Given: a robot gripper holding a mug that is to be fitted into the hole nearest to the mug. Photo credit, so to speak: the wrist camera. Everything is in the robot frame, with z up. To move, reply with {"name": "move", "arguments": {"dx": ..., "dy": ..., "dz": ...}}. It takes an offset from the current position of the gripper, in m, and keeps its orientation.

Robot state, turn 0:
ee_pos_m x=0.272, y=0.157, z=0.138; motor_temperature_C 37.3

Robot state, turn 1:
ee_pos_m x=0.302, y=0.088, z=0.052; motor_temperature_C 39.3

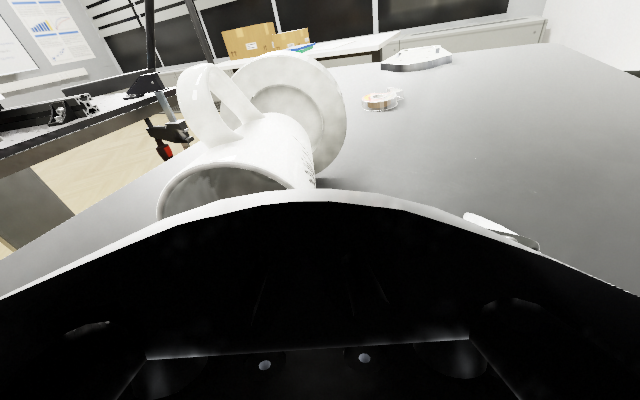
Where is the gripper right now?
x=0.302, y=0.088, z=0.052
